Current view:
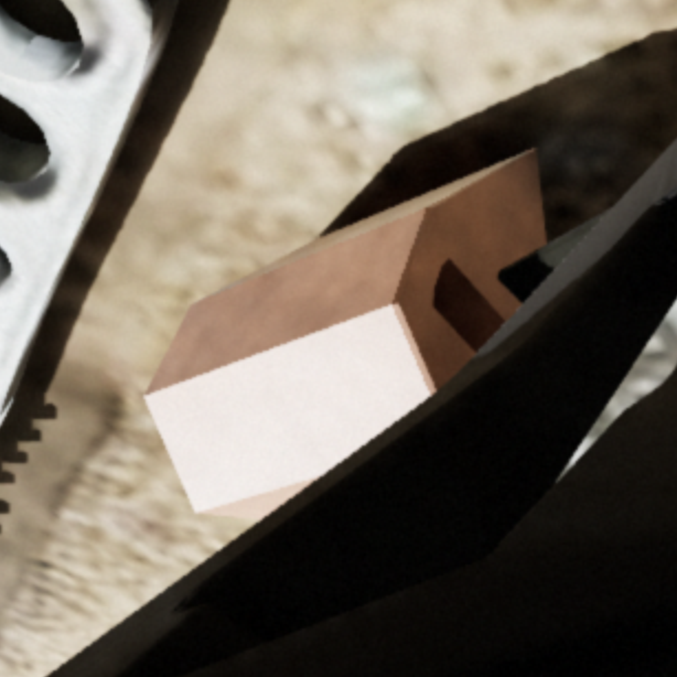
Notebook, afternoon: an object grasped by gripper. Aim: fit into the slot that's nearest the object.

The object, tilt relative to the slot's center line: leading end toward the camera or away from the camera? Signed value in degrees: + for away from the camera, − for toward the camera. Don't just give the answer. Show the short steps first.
Leading end at [531, 309]
10 mm back along its center line: [604, 271]
If it were straight, that would be at [614, 281]
The difference has a component of 5.7 px toward the camera
At about 4.77 px/mm, that's 5.7 / 4.77 = 1.2 mm
Its tail end leans asin(1.2 / 10) = 7° that way, so its leading end points away from the camera
Final answer: 7
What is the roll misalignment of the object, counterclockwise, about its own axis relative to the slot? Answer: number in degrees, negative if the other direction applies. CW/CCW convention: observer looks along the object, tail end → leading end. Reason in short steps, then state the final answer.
Across its leading end, its midline runs from [495, 274] to [566, 344]
Matched to the slot, that would run from [494, 278] to [567, 340]
So it's rolled about 6° clockwise
Final answer: -6
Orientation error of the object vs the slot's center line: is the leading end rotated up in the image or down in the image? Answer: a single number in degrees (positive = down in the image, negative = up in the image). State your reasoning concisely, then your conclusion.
Leading end at [531, 309]
10 mm back along its center line: [604, 271]
If it were straight, that would be at [614, 281]
The difference has a component of 12.4 px up in the image
At about 10.36 px/mm, that's 12.4 / 10.36 = 1.2 mm
Its tail end leans asin(1.2 / 10) = 7° that way, so its leading end points down in the image
Final answer: 7
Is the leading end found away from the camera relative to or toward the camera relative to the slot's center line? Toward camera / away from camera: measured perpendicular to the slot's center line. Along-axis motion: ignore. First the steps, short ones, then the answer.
Leading end at [531, 309], slot at [484, 329]
Gap along the axis ≈ 4.8 mm
Pushed straight in, it lands at [493, 322]
Its miss has a component of 10.8 px away from the camera
Scale that way ≈ 5.35 px/mm
Offset = 10.8 / 5.35 = 2.0 mm
Final answer: Away
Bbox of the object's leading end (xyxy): [494, 272, 567, 347]
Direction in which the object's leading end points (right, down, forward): [-0.70, 0.42, 0.58]
